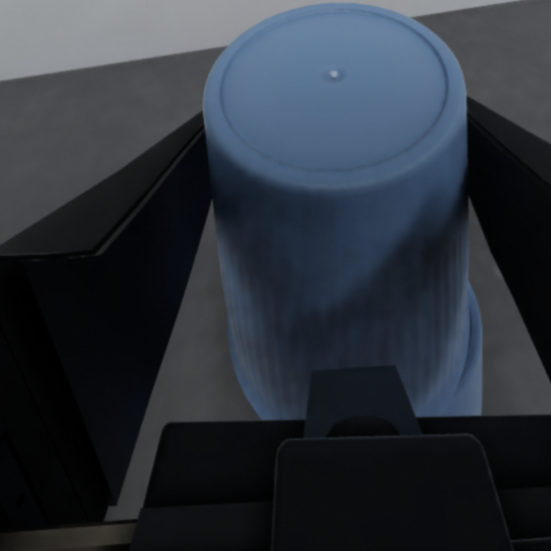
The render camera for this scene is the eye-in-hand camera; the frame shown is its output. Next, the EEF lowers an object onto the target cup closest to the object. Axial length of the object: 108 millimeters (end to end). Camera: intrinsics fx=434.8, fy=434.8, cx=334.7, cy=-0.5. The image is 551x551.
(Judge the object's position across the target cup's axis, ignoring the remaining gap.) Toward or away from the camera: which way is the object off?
Toward the camera
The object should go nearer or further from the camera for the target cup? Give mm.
Further, 2.6 mm.
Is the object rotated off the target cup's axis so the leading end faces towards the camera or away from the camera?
away
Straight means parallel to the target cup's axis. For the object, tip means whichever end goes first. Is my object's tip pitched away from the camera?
Yes.
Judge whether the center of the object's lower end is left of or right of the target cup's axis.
left
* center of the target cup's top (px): (402,307)
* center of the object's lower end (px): (347,293)
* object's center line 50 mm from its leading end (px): (342,216)
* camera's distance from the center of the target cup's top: 20.0 cm
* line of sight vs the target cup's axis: 24°
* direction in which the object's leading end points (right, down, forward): [0.04, 0.83, 0.56]
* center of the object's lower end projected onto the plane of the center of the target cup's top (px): (348,310)
